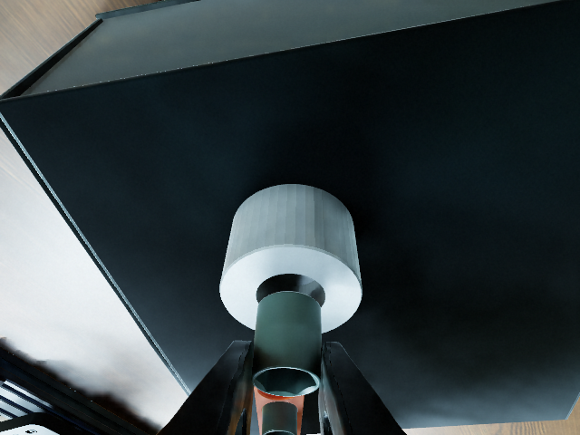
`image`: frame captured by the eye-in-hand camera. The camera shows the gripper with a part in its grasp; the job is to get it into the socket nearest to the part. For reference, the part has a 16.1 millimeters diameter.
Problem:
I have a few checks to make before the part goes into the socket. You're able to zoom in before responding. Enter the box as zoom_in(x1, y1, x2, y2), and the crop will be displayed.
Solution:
zoom_in(190, 250, 360, 420)
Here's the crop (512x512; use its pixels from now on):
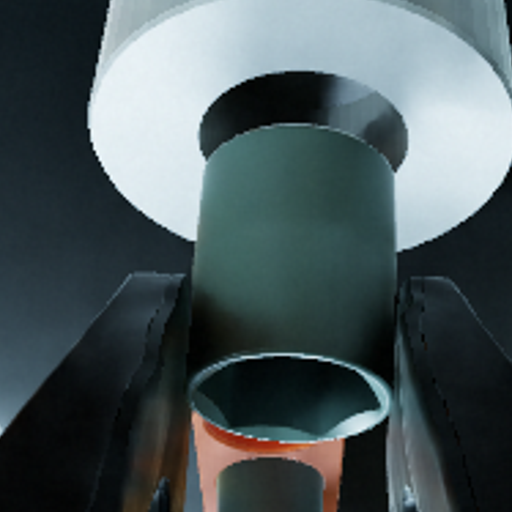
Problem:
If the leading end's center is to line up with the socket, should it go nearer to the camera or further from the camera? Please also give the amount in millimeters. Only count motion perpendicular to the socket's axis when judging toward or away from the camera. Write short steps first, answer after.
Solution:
Leading end at x=299, y=175, socket at x=303, y=142
Gap along the axis ≈ 4.2 mm
Pushed straight in, it lands at x=300, y=136
Its miss has a component of 5.6 px nearer to the camera
Scale that way ≈ 7.4 px/mm
Offset = 5.6 / 7.4 = 0.8 mm
So: Further, 0.8 mm
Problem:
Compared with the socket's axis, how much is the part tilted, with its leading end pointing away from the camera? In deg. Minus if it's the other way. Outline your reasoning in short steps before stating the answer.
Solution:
If it were straight, the part would be seen about 53° from end-on
It's seen about 58° from end-on
Its rear end leans 58 - 53 = 5° further from the camera, so its leading end points nearer to the camera
So: -5
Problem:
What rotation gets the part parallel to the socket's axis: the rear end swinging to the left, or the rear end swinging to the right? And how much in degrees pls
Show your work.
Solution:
Leading end at x=299, y=175
10 mm back along its center line: x=294, y=286
If it were straight, that would be at x=295, y=280
The difference has a component of 0.9 px to the left
At about 12.83 px/mm, that's 0.9 / 12.83 = 0.1 mm
Its rear end leans asin(0.1 / 10) = 1° that way, so its leading end points to the right
So: Right, 1 deg
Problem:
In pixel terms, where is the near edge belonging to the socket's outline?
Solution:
x=305, y=70
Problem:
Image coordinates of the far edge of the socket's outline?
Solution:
x=300, y=205
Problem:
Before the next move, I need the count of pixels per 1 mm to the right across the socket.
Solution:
11.5
